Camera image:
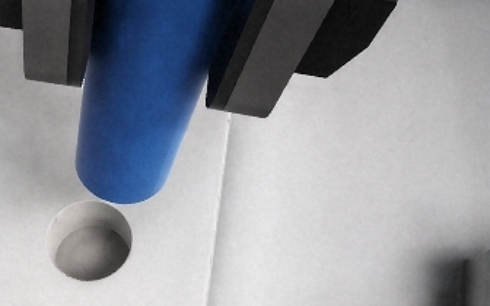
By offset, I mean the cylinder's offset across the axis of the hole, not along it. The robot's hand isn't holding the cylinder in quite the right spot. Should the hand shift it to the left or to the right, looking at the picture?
It should shift it to the left.
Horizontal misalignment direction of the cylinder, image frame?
right
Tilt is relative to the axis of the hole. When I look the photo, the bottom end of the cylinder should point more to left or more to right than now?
right
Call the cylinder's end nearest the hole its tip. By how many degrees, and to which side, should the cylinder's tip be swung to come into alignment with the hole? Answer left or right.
8.9 degrees, right
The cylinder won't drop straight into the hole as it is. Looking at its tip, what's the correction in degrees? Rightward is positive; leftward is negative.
+8.9°
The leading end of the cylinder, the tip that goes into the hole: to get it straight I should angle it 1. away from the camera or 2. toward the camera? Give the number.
1
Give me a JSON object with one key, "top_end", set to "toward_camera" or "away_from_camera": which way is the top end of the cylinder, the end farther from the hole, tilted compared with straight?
{"top_end": "away_from_camera"}
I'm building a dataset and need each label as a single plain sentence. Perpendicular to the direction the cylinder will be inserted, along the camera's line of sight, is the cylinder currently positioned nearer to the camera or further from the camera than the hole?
It is positioned further from the camera.
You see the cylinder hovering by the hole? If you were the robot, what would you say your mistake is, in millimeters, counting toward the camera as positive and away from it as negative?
-5.7 mm
